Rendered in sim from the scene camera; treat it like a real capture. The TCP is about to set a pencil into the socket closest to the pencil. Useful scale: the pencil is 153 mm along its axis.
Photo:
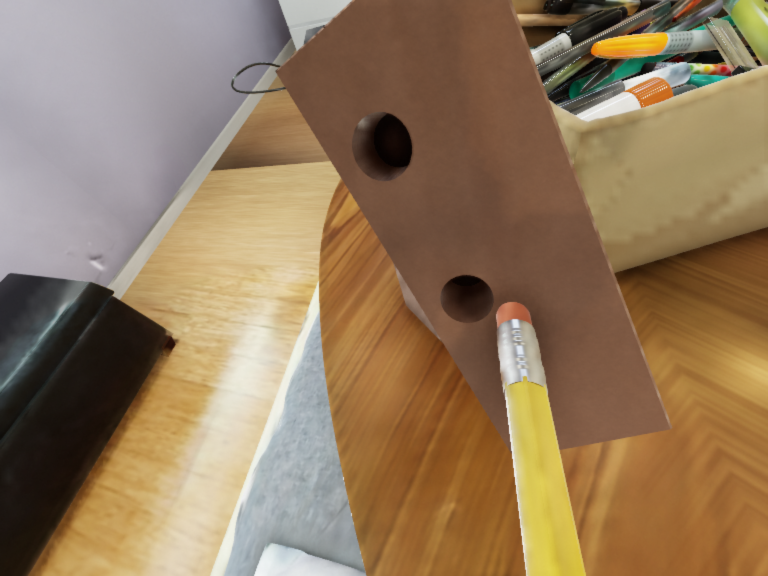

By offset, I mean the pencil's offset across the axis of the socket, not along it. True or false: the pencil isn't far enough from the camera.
True
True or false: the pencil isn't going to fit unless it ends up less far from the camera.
False
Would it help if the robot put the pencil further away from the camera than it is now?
Yes
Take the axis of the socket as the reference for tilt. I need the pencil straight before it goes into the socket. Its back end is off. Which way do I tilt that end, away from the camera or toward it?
Toward the camera.
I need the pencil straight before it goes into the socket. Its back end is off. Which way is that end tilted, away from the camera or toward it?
Away from the camera.
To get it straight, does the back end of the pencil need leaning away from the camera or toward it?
Toward the camera
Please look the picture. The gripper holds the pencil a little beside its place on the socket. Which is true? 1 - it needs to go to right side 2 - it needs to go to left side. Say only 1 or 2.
2
